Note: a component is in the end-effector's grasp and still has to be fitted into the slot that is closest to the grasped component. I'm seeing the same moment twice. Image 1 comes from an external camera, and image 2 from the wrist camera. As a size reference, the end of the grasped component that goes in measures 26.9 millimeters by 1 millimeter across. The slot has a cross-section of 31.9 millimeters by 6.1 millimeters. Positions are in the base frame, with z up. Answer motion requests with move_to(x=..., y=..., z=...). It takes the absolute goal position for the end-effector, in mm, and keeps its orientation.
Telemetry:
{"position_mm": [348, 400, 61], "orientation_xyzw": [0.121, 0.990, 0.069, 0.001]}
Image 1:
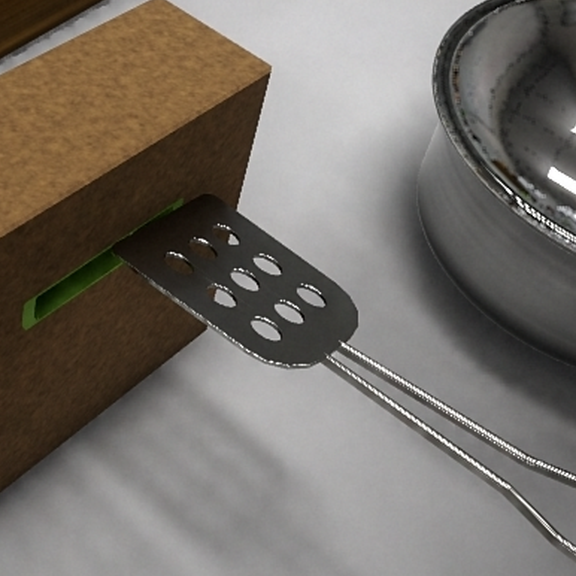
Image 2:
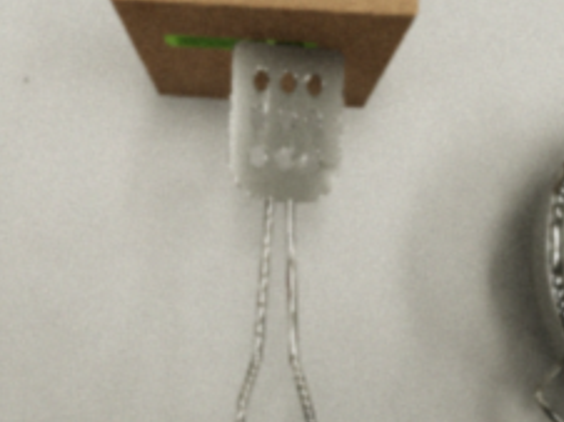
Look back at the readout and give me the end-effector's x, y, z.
[348, 400, 61]
